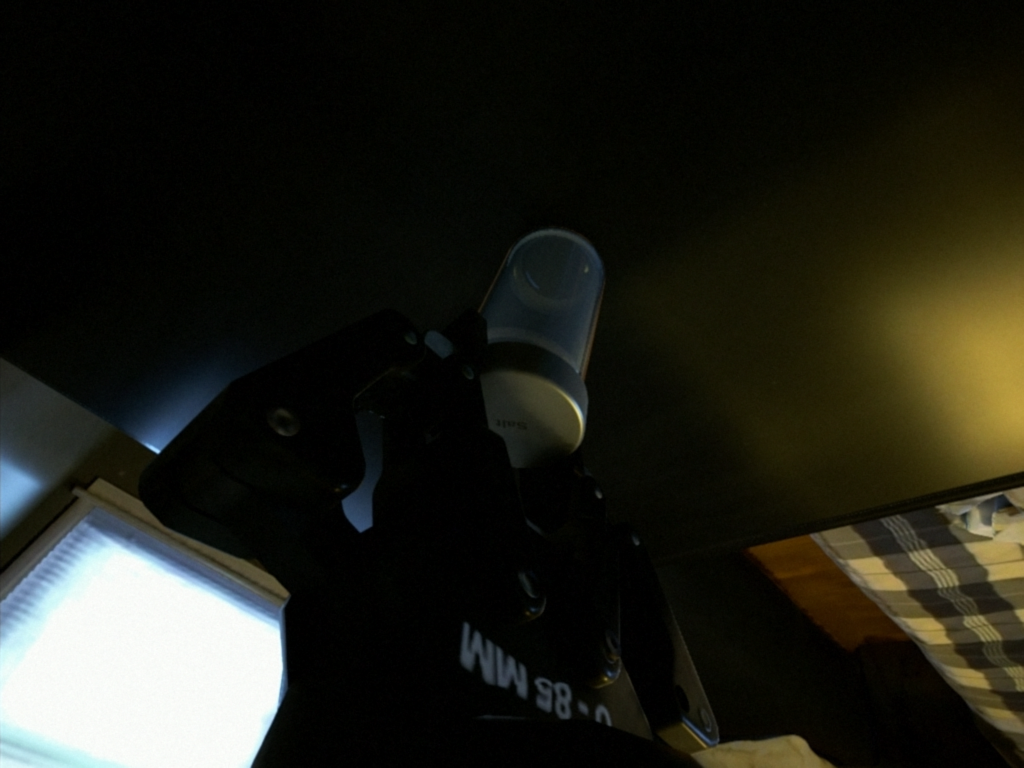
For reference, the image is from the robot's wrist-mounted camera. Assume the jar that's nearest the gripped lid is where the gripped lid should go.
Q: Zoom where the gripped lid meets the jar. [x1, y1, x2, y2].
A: [410, 260, 650, 500]
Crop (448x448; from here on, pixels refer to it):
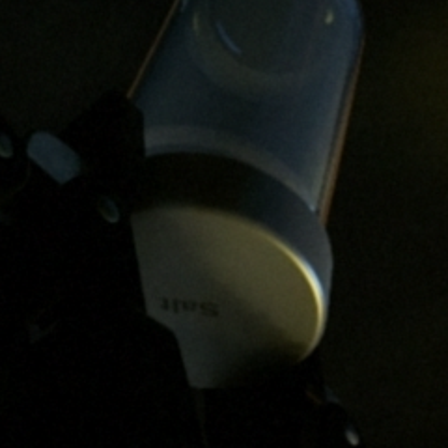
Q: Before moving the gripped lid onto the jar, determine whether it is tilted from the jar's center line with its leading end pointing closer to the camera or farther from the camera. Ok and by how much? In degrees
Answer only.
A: farther, 1°
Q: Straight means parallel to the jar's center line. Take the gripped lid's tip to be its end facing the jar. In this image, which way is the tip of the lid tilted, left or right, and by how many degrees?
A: Left, 3 degrees
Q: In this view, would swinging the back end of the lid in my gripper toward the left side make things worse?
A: No
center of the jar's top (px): [197, 232]
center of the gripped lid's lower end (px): [203, 251]
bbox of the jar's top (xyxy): [85, 137, 314, 314]
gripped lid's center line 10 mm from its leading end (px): [193, 292]
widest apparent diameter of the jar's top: 236 px
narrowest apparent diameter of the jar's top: 167 px
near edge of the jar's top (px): [226, 145]
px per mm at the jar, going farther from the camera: 4.0
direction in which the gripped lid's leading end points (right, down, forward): [0.18, -0.67, 0.72]
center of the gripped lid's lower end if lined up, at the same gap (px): [191, 247]
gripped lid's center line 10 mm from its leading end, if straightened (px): [189, 292]
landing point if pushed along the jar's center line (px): [208, 236]
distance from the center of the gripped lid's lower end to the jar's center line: 2.1 mm
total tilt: 3°
